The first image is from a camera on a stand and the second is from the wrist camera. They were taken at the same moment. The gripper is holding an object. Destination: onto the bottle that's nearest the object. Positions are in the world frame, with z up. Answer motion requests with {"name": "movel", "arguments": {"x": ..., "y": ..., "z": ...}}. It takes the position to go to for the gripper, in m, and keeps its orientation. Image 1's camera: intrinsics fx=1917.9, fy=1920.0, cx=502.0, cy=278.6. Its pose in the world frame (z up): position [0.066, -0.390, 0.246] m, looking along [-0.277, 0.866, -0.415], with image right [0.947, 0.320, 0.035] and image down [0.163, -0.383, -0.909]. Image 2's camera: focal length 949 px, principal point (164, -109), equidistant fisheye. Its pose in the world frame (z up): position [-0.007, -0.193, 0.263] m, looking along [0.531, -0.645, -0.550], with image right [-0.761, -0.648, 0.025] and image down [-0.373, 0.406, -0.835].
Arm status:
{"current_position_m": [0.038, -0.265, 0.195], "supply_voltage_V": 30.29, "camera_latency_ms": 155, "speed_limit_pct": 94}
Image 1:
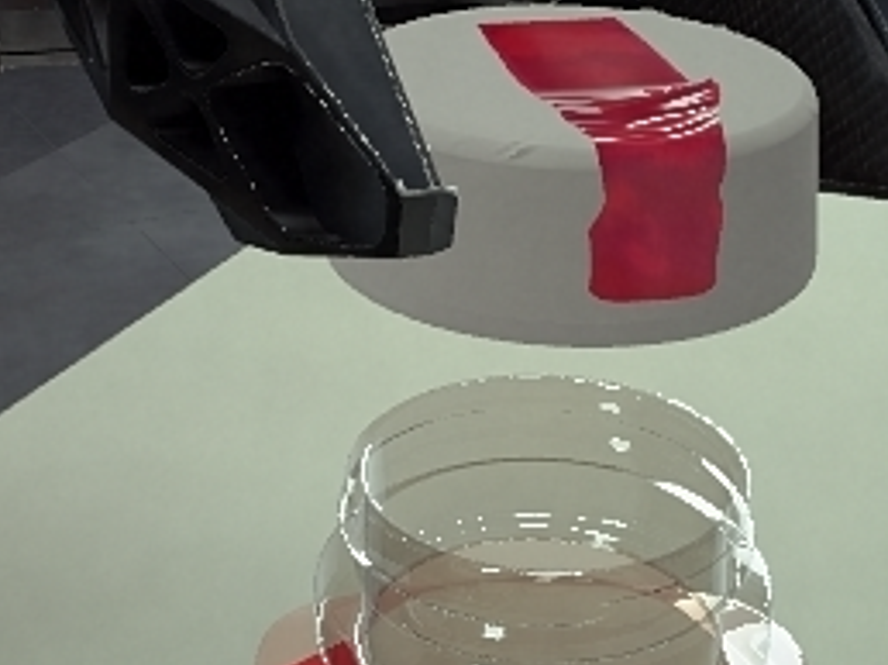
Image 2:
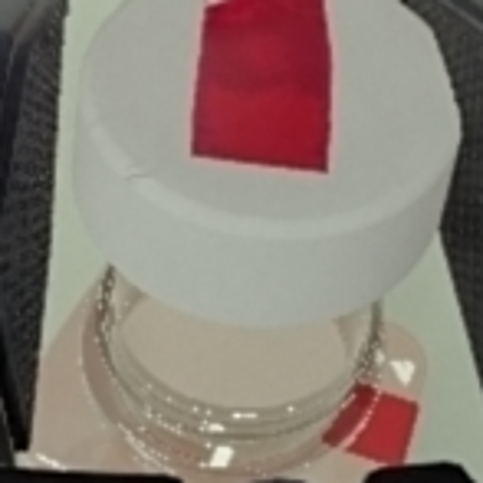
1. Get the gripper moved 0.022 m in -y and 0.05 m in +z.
{"name": "movel", "arguments": {"x": 0.038, "y": -0.287, "z": 0.245}}

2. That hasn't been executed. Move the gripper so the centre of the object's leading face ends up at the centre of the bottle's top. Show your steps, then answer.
Now at [0.038, -0.265, 0.195]
Move by [-0.001, 0.001, -0.022]
x: 0.038 - 0.001 = 0.037
y: -0.265 + 0.001 = -0.264
z: 0.195 - 0.022 = 0.173
Answer: {"name": "movel", "arguments": {"x": 0.037, "y": -0.264, "z": 0.173}}
